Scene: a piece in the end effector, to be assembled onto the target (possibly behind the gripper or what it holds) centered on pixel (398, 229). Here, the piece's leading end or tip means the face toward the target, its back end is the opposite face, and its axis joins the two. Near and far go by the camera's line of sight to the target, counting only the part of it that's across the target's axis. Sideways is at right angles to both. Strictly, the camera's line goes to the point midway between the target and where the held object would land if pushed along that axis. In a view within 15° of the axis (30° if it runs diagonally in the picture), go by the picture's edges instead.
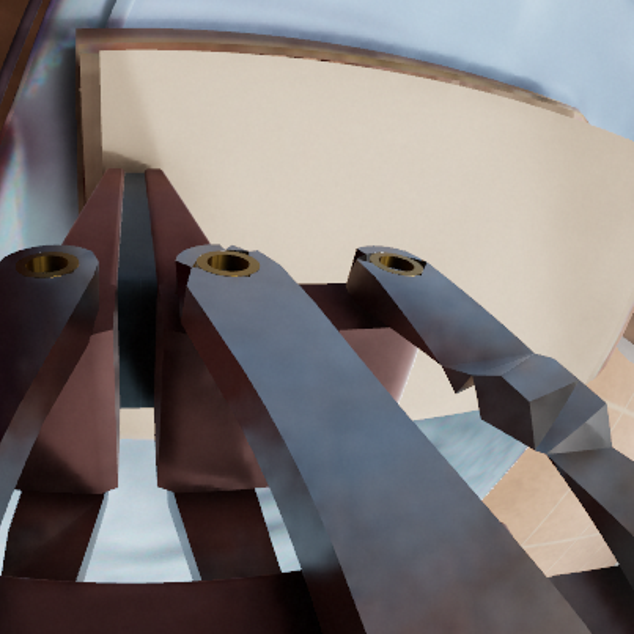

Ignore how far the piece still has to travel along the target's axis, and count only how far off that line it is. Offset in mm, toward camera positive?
-19 mm
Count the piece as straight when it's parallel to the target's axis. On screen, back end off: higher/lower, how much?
Lower, 8°
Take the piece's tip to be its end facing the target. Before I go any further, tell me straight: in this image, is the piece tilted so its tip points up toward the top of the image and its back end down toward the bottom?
Yes
